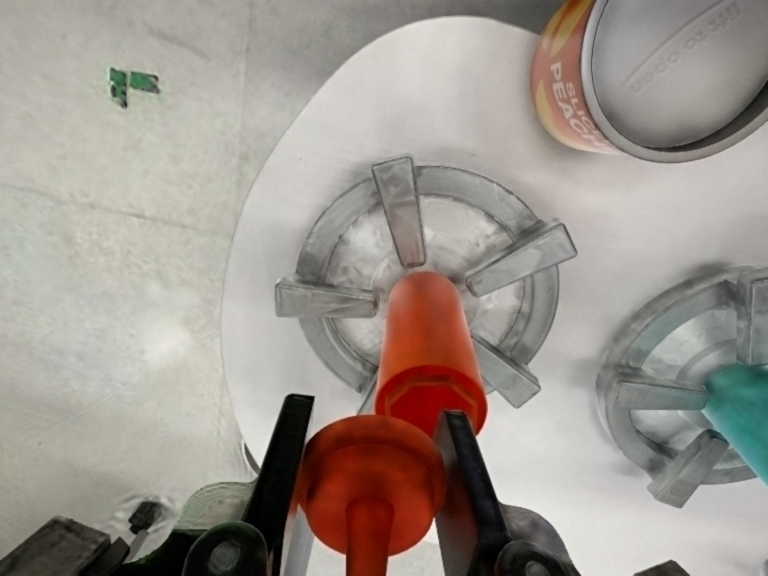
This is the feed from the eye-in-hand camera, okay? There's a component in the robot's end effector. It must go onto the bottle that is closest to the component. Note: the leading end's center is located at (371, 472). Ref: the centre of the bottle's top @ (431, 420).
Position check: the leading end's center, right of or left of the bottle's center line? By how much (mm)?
Left, 15.9 mm
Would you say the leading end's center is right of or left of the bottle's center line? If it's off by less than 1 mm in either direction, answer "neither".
Left
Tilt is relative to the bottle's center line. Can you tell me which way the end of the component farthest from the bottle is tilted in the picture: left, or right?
Right
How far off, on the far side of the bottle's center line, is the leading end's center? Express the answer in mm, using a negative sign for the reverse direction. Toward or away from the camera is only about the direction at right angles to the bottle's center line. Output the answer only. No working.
-5.1
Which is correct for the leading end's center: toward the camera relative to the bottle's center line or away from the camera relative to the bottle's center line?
Toward
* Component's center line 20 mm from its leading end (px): (370, 551)
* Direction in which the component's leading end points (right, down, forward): [-0.02, -0.35, 0.93]
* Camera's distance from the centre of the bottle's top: 13.0 cm
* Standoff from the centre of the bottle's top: 25.2 mm
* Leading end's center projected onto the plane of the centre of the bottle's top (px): (378, 405)
